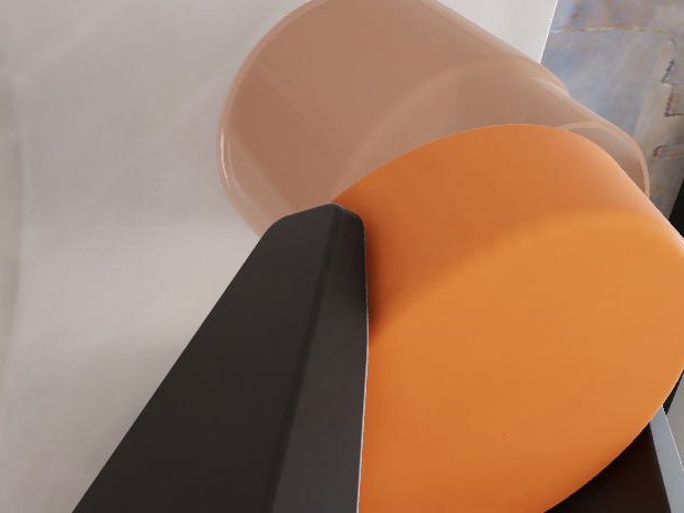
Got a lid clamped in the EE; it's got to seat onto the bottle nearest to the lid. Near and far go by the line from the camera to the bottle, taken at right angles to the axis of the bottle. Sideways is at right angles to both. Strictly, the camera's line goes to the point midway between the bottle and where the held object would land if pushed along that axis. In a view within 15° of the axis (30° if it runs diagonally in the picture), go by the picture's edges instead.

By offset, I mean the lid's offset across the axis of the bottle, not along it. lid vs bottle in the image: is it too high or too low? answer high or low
low

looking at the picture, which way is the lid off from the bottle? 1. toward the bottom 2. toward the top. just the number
1

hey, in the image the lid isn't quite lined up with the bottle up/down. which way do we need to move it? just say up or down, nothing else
up

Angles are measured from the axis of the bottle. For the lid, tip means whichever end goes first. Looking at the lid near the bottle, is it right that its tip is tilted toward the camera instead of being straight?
No

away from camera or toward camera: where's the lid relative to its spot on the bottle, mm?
toward camera, 19 mm

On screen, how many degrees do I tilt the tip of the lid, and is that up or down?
11°, down
